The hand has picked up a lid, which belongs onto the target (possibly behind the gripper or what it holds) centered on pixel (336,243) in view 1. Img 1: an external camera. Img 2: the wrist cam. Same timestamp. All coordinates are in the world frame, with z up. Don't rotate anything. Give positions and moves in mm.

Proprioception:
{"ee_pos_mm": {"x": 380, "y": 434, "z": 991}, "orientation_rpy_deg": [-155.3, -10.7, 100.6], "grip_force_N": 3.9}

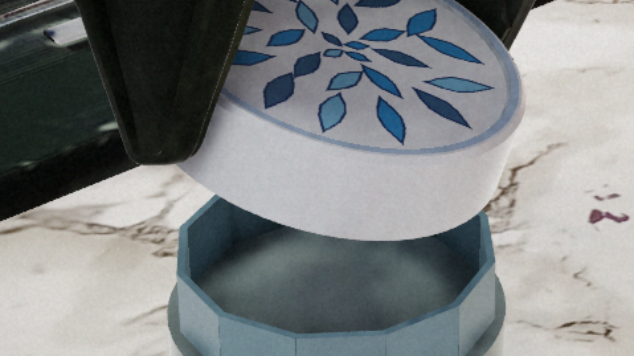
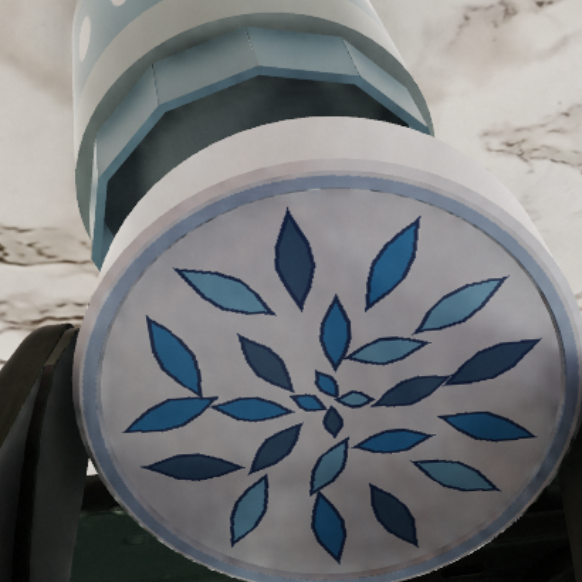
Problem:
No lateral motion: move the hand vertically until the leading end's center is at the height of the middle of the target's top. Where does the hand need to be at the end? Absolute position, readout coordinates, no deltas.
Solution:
{"x": 380, "y": 434, "z": 965}
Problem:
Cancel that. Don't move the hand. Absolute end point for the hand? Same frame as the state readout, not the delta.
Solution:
{"x": 380, "y": 434, "z": 991}
